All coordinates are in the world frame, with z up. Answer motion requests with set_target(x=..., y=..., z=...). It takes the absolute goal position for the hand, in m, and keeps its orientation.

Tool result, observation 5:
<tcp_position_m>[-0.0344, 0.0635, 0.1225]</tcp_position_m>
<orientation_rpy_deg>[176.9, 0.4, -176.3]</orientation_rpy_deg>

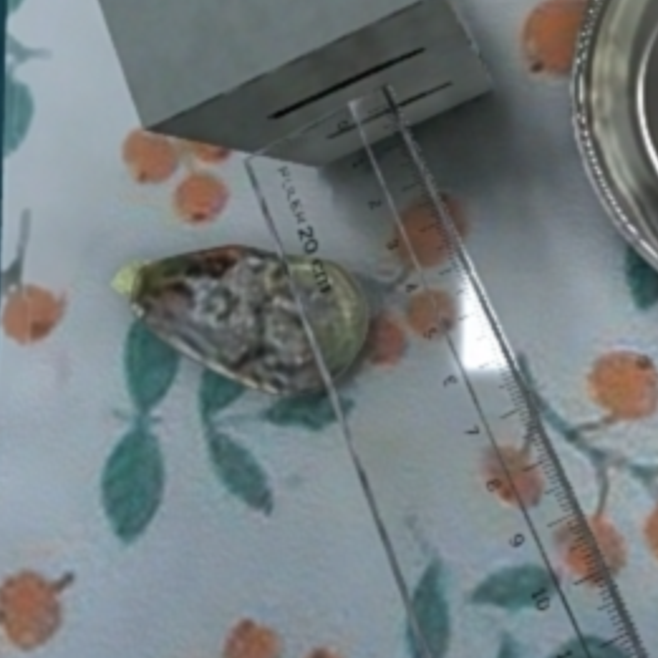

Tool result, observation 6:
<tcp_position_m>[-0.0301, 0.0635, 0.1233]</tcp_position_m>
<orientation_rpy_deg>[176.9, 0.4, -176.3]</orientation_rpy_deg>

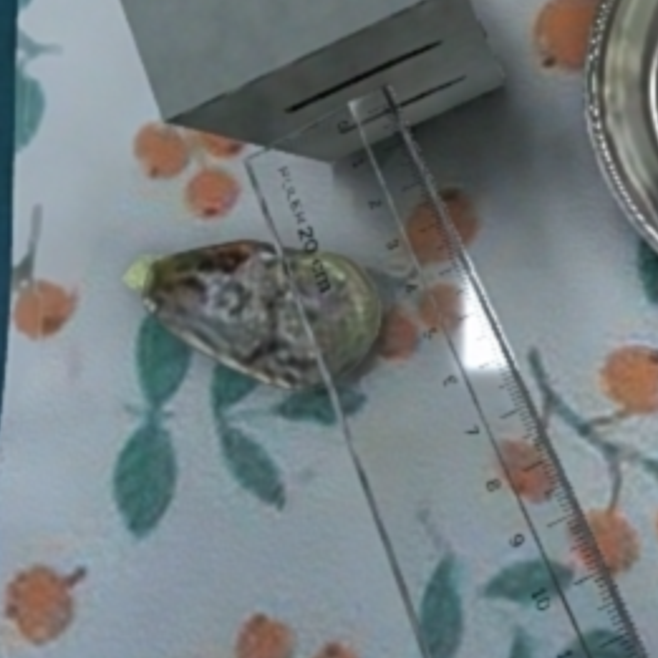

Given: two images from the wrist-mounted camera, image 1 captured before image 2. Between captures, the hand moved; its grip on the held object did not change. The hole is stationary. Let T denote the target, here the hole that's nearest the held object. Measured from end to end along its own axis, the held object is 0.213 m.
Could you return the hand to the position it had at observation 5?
set_target(x=-0.0344, y=0.0635, z=0.1225)
